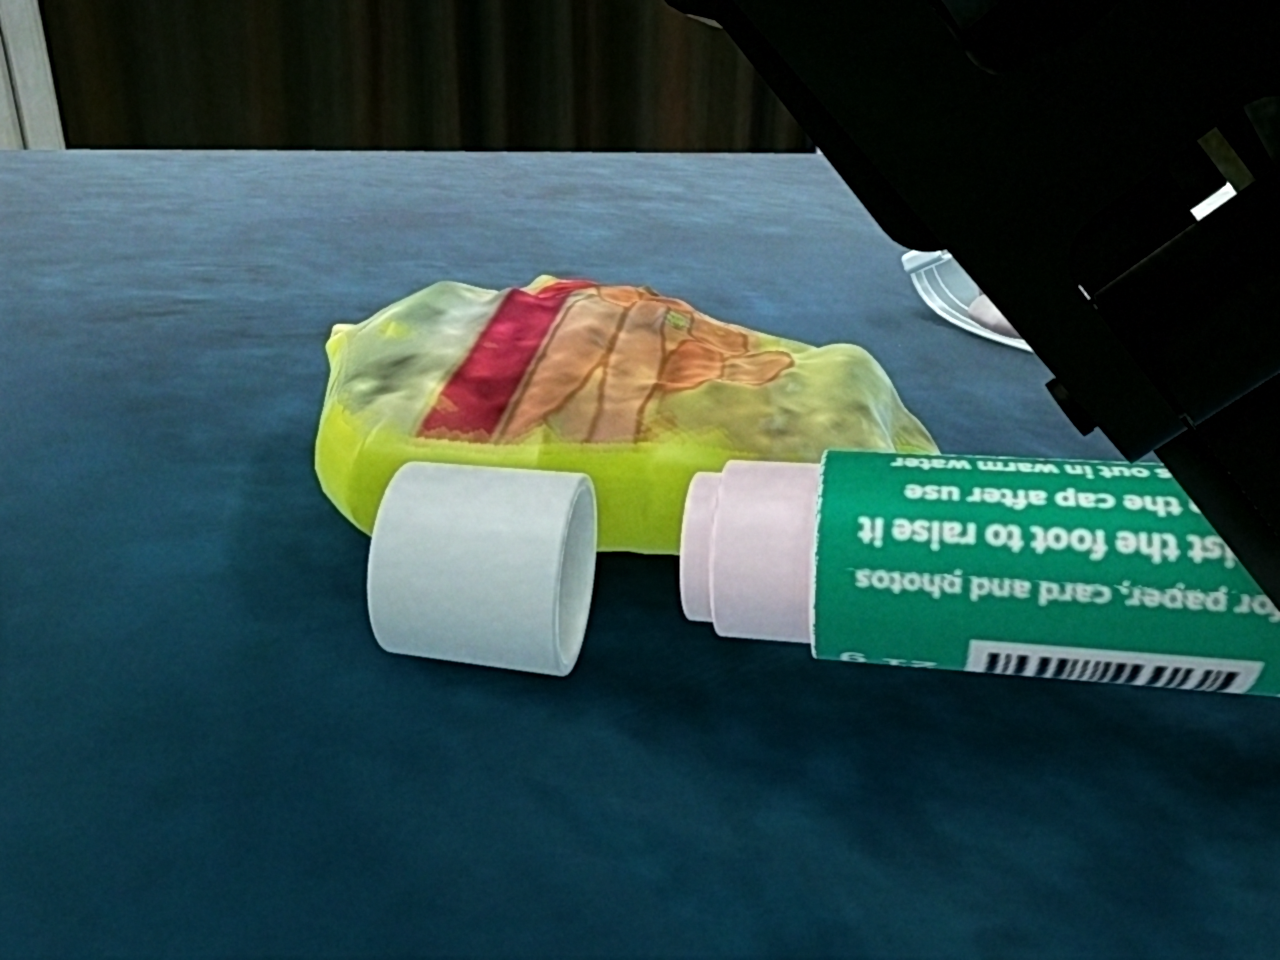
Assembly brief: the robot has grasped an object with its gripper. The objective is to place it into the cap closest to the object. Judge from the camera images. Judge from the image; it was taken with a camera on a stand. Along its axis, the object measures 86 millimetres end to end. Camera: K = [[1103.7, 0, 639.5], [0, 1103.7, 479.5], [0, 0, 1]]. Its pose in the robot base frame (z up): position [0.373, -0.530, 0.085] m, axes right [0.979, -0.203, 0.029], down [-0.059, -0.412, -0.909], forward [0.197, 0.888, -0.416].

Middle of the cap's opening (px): (578, 574)
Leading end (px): (693, 545)
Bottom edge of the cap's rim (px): (568, 662)
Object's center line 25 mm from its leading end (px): (892, 557)
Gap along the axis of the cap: 15 mm
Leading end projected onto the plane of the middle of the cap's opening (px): (581, 534)
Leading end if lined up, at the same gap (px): (689, 586)

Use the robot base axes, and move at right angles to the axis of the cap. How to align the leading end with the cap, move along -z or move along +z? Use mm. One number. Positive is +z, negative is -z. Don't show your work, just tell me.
-5

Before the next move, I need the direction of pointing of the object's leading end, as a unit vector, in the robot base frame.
[-0.91, 0.41, -0.08]

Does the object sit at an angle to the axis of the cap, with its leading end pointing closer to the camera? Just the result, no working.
No

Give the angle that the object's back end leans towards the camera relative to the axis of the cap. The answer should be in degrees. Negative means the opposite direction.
5

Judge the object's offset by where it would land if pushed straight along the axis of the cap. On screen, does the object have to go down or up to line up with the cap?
Down

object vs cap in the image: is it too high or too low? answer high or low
high

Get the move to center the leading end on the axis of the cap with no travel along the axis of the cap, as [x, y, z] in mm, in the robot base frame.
[-0.6, -1.7, -5.0]

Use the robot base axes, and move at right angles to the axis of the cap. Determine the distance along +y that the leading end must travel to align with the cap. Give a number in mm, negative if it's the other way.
-2

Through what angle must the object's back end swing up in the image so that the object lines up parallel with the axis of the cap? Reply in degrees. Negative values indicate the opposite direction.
-2

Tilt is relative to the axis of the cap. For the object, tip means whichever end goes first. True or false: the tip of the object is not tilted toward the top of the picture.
True

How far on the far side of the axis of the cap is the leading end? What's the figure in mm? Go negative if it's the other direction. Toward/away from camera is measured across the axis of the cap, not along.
-1
